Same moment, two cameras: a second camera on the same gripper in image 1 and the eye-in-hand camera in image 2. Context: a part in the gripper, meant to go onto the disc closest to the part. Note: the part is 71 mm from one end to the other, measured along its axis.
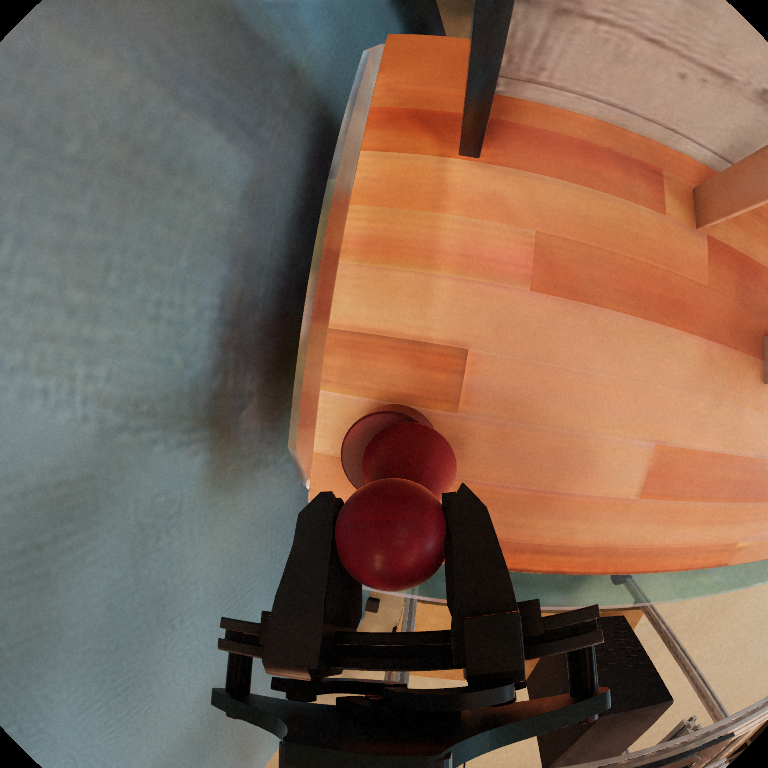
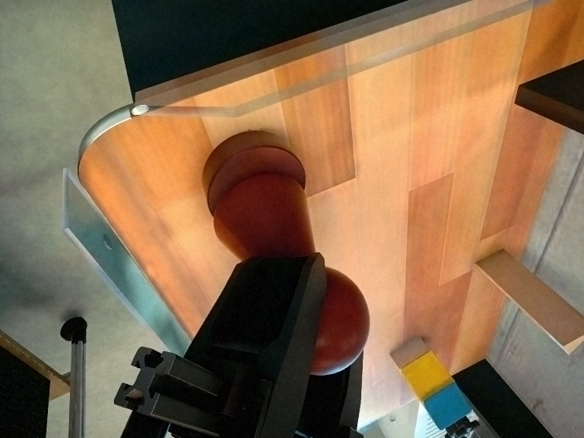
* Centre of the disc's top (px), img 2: (259, 193)
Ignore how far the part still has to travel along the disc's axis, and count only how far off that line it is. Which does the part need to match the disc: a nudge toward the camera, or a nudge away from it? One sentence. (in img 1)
It needs a nudge toward the camera.
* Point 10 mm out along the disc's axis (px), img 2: (268, 208)
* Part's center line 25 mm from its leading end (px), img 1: (403, 491)
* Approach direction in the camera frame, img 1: [0.13, -0.11, 0.99]
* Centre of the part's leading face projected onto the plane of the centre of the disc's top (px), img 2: (260, 213)
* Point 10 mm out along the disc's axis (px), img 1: (383, 466)
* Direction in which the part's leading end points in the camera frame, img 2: [-0.37, -0.59, 0.72]
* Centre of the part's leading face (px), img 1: (409, 467)
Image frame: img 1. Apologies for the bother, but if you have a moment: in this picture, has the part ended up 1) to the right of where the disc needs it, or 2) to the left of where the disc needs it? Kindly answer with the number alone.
1
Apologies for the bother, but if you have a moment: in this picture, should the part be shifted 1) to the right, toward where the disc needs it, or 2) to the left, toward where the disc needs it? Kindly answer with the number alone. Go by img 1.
2
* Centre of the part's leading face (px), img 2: (261, 214)
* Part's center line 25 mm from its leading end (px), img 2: (282, 254)
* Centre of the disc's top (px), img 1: (387, 458)
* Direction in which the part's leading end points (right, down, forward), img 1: [0.15, -0.11, 0.98]
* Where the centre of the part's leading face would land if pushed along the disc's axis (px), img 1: (409, 467)
